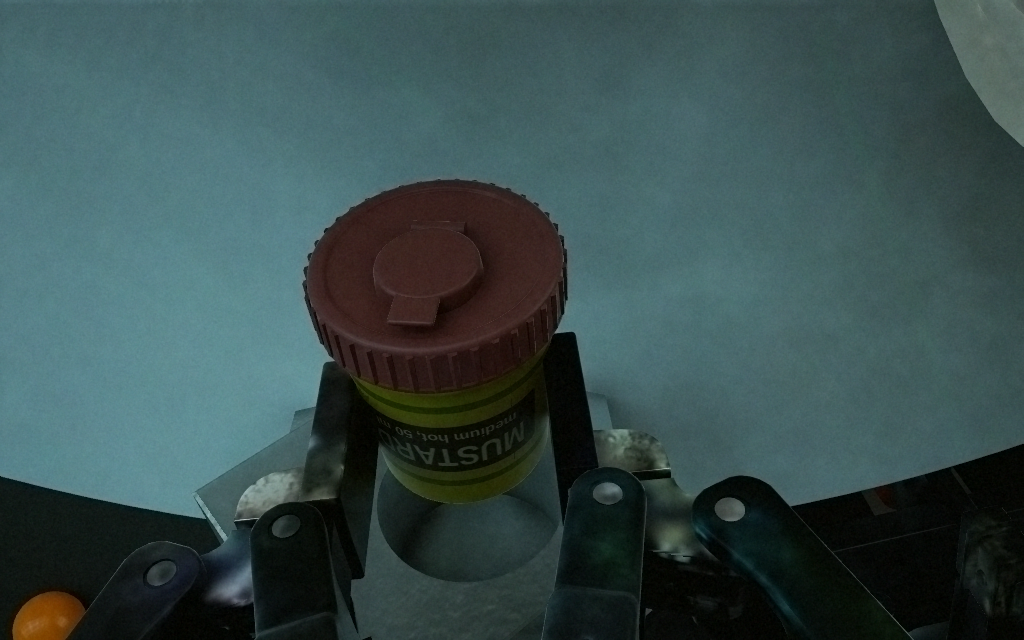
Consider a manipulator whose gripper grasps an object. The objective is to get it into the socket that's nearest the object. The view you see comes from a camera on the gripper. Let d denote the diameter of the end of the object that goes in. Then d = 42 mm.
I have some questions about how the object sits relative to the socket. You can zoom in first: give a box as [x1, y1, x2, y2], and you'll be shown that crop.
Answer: [140, 110, 670, 640]
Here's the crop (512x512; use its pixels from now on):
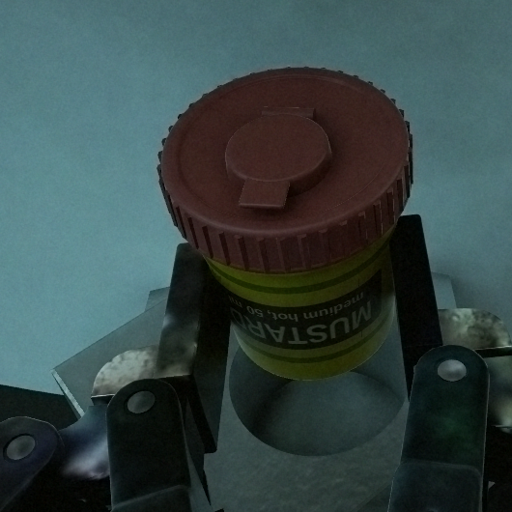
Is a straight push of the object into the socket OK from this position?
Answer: Yes. It's lined up and straight, so push it straight in.
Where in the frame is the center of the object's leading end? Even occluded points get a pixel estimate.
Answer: (314, 313)
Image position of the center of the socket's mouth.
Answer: (319, 372)
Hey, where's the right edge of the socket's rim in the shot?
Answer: (408, 356)
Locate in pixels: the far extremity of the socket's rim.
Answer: (308, 301)
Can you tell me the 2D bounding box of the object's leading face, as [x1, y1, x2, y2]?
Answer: [234, 252, 394, 382]
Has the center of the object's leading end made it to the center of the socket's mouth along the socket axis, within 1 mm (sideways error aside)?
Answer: no
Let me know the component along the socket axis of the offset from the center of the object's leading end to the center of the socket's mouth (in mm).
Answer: 23.6
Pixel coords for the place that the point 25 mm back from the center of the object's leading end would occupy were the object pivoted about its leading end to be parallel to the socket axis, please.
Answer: (303, 243)
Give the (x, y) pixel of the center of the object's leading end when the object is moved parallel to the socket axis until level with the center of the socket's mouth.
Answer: (322, 368)
